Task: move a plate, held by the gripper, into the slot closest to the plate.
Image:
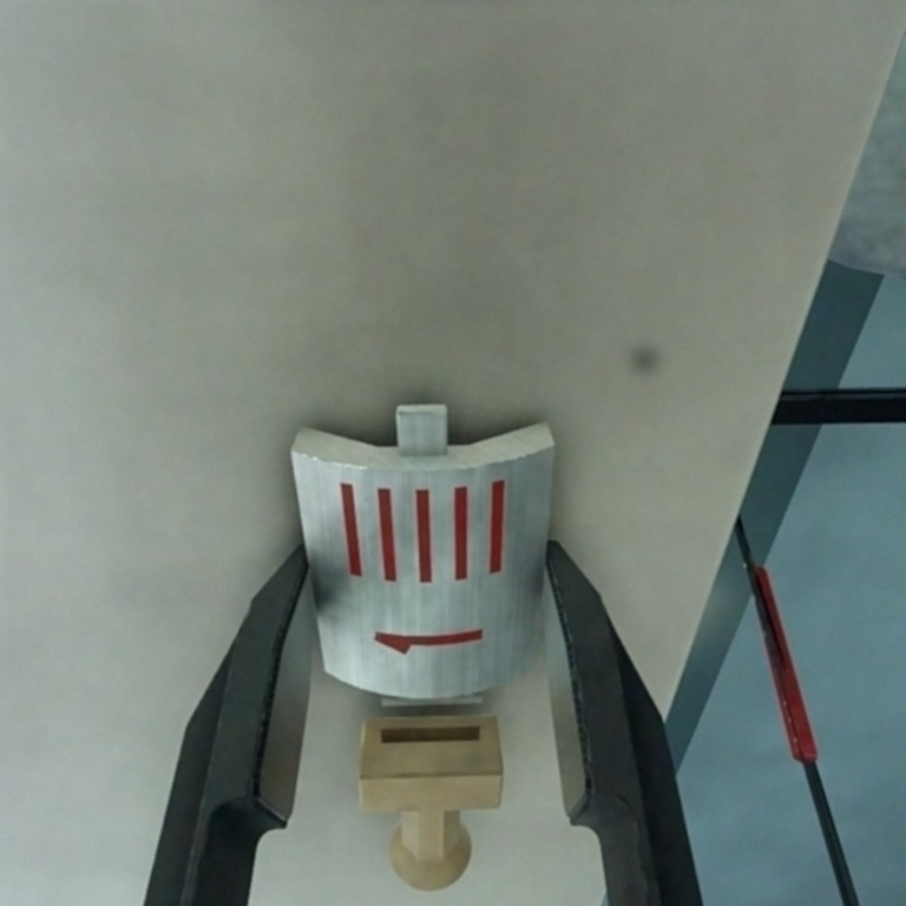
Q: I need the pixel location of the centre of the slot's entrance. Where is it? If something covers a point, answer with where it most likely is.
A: [430, 734]
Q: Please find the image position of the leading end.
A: [432, 699]
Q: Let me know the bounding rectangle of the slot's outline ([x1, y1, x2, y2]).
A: [380, 726, 480, 742]
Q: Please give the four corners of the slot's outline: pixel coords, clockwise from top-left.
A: [381, 728], [478, 726], [480, 739], [380, 742]
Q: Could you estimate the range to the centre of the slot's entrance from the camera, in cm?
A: 17.0 cm
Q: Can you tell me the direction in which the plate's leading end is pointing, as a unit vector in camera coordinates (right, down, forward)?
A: [0.01, 0.87, 0.50]
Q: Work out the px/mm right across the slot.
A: 4.1
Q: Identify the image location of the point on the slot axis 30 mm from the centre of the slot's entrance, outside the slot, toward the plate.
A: [430, 645]
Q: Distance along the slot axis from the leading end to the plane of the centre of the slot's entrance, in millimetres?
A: 10.2 mm
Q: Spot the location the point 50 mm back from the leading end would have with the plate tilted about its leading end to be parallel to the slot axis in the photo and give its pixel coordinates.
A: [433, 528]
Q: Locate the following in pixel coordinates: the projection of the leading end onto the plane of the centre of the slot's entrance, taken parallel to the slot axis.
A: [432, 727]
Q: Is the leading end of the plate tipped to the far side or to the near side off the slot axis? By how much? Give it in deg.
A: far side, 1°
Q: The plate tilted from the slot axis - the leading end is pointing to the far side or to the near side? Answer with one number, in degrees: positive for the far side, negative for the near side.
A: 1
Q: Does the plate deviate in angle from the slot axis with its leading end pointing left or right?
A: right
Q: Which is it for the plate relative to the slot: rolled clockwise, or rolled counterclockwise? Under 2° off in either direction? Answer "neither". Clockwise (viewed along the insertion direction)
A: neither
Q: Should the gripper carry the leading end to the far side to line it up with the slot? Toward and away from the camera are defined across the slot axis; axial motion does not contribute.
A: no
